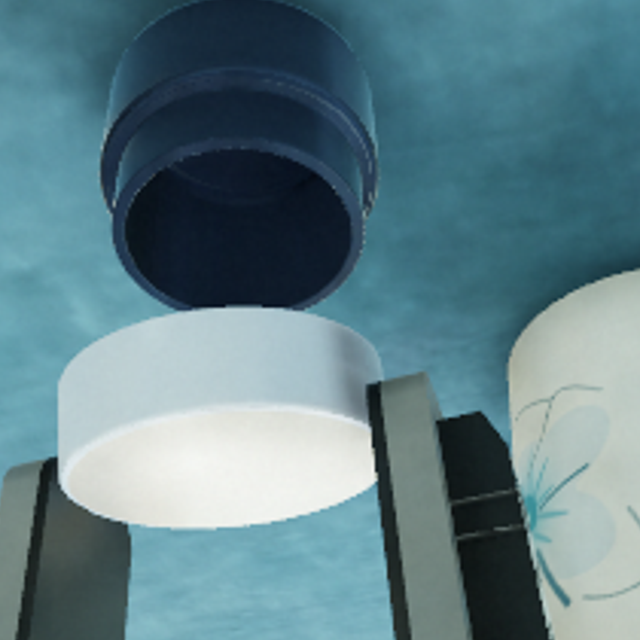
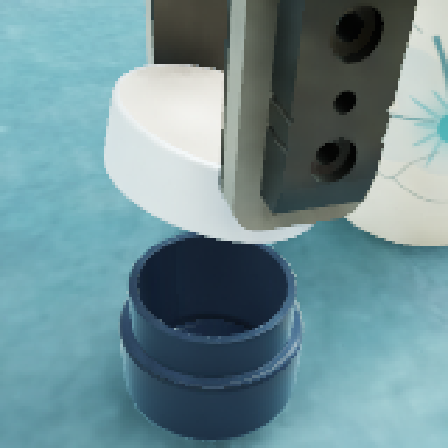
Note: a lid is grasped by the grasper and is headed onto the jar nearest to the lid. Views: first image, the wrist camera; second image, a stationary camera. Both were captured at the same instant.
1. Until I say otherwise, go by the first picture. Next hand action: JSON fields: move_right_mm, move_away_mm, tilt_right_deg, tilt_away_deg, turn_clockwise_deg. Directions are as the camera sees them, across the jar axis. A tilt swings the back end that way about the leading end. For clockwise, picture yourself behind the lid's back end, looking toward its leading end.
{"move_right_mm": 1.7, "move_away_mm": 0.0, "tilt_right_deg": -6, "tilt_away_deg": -12, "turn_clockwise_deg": 0}
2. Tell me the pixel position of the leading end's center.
(221, 386)
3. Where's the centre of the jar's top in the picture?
(238, 239)
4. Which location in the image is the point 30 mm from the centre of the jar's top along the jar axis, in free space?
(235, 409)
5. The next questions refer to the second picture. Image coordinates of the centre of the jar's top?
(213, 281)
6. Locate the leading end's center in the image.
(214, 178)
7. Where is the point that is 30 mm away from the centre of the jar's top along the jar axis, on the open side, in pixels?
(216, 156)
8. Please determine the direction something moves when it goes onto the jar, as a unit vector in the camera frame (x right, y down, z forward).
[-0.06, 0.66, 0.75]
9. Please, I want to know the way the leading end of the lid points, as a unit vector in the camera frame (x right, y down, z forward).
[-0.27, 0.71, 0.65]
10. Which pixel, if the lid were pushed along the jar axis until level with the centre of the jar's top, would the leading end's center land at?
(212, 287)
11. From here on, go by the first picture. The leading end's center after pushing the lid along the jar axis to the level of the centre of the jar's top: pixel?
(226, 239)
